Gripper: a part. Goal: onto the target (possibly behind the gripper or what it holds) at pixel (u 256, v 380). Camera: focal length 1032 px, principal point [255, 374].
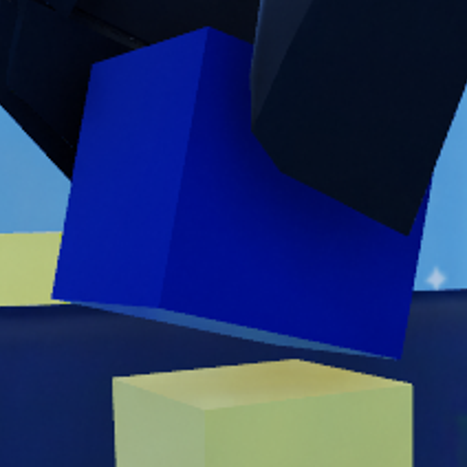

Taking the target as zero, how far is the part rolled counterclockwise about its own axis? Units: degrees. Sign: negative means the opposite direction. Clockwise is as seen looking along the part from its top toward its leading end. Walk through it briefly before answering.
Across its leading end, its midline runs from [99, 303] to [331, 351]
Matched to the target, that would run from [93, 302] to [340, 352]
So it's rolled about 6° counterclockwise
=> 6

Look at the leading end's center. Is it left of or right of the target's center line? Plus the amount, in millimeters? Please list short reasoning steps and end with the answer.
Leading end at [224, 329], target at [256, 380]
Gap along the axis ≈ 6.6 mm
Pushed straight on, it lands at [226, 381]
Its miss has a component of 29.6 px left
Scale that way ≈ 7.93 px/mm
Offset = 29.6 / 7.93 = 3.7 mm
=> 3.7 mm left

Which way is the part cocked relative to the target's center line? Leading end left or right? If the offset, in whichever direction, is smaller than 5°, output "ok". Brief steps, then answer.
Leading end at [224, 329]
20 mm back along its center line: [252, 172]
If it were straight, that would be at [220, 166]
The difference has a component of 32.2 px right
At about 8.08 px/mm, that's 32.2 / 8.08 = 4.0 mm
Its top leans asin(4.0 / 20) = 12° that way, so its leading end points left
=> left

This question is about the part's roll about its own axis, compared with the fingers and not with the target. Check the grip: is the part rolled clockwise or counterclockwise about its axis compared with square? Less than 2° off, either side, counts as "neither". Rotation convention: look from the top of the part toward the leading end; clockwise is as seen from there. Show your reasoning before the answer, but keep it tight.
Across its leading end, its midline runs from [99, 303] to [331, 351]
Square in the fingers, that would run from [100, 303] to [330, 351]
So it's rolled about 0°
=> neither

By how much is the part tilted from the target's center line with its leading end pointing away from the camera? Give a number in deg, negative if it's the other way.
-9

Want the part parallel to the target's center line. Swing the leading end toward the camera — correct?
no

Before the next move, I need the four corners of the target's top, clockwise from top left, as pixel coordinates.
[109, 378], [295, 359], [414, 383], [203, 408]

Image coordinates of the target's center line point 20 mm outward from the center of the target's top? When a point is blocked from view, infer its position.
[252, 220]

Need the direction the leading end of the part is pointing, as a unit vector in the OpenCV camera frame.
[-0.17, 0.98, -0.01]

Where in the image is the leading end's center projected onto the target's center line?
[254, 328]
